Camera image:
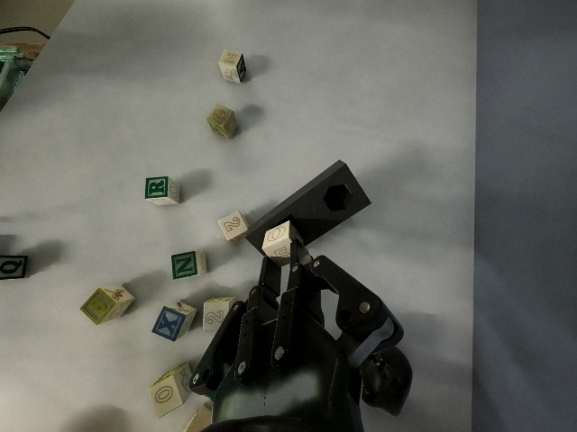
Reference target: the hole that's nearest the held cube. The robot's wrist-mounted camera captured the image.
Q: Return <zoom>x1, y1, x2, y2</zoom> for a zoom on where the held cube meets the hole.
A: <zoom>220, 160, 320, 260</zoom>
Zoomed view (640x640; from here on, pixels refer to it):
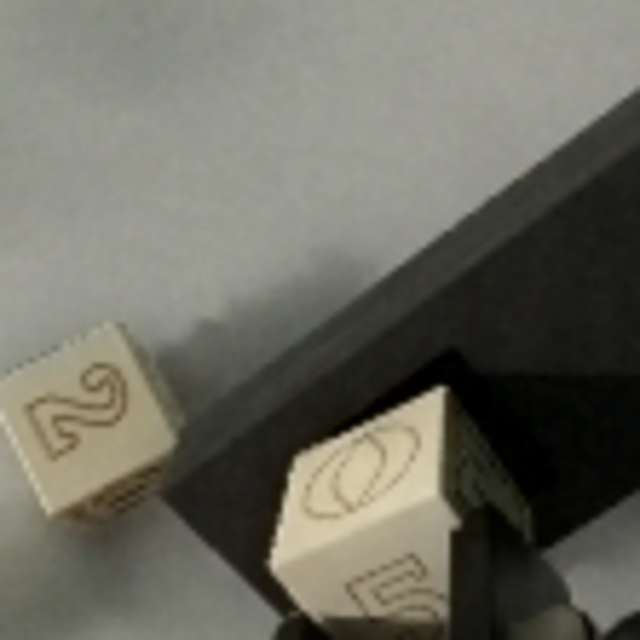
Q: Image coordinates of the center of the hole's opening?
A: (434, 464)
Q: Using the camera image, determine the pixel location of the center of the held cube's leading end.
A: (414, 483)
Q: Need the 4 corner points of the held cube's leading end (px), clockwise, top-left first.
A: (292, 456), (447, 381), (533, 510), (383, 576)
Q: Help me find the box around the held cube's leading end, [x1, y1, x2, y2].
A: [292, 381, 533, 576]
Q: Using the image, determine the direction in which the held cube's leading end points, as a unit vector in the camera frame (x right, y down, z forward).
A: [0.04, -0.49, 0.87]
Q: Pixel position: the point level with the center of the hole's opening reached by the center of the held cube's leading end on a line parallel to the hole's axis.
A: (414, 474)
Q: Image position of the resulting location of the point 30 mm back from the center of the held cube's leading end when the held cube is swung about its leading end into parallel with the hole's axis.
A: (412, 583)
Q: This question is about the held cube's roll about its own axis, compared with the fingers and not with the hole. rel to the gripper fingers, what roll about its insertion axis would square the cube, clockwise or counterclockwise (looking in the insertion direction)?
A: counterclockwise
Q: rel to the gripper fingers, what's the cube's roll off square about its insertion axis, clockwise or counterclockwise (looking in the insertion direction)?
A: clockwise
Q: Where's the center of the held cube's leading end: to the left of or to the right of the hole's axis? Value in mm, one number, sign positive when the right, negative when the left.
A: -3.5
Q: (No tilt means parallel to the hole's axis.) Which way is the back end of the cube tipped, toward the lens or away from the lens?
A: Away from the lens
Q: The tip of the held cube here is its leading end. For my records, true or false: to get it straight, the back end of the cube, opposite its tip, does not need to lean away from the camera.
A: True
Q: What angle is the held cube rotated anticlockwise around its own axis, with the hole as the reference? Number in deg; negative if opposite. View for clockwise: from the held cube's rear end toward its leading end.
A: -8
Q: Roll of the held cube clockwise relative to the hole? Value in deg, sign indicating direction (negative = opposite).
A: 8
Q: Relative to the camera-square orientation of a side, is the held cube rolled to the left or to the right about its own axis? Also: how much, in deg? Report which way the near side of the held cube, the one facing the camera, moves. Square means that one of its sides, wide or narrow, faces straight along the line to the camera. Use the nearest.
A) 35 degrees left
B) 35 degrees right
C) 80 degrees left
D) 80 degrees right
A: A
